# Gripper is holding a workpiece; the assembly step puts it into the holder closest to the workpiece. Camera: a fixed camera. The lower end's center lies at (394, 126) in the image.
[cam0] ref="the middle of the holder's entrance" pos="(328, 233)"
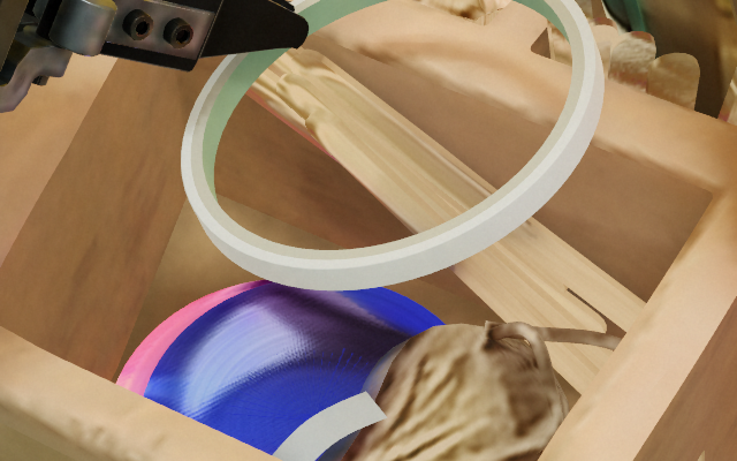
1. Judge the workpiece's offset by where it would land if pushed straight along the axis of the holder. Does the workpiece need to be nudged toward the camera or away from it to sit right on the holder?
Toward it
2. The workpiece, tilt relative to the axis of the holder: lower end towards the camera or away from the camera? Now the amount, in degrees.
9° towards
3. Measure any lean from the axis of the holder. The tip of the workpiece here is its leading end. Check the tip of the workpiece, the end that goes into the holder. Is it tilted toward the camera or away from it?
Toward the camera
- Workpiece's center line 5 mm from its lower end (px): (386, 108)
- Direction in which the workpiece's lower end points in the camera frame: [0.32, 0.66, 0.68]
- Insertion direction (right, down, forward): [0.05, 0.59, 0.81]
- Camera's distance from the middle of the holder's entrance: 55.9 cm
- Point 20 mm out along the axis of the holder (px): (321, 173)
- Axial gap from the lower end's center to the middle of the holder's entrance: 26.5 mm
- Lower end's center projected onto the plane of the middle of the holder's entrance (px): (400, 207)
